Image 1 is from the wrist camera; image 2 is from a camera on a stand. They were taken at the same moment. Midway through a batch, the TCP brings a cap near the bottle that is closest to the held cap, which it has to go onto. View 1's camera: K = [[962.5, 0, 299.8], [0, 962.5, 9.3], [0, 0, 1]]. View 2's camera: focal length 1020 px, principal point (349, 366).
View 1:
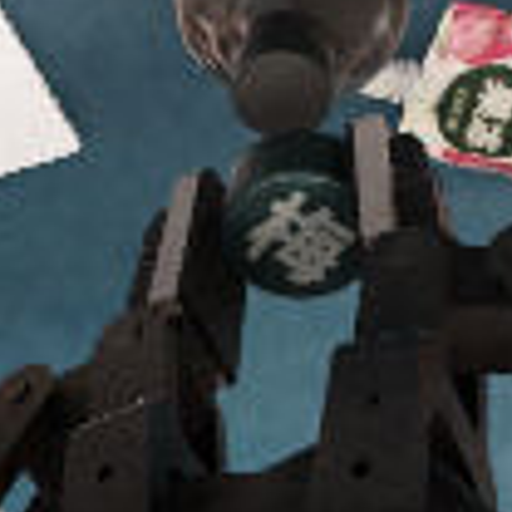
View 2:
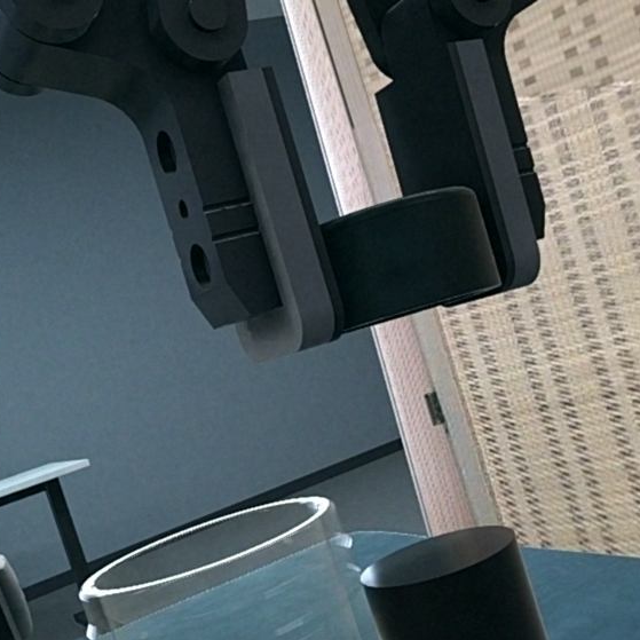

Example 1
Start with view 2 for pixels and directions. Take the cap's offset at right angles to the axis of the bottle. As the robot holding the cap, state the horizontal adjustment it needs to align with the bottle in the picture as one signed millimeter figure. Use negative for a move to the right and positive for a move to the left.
+6.3 mm

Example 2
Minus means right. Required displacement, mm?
6.3 mm

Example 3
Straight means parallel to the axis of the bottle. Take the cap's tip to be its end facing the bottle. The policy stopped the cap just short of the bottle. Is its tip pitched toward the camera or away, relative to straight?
Its tip is pitched toward the camera.

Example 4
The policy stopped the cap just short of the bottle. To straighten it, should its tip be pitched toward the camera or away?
Its tip should be pitched away from the camera.
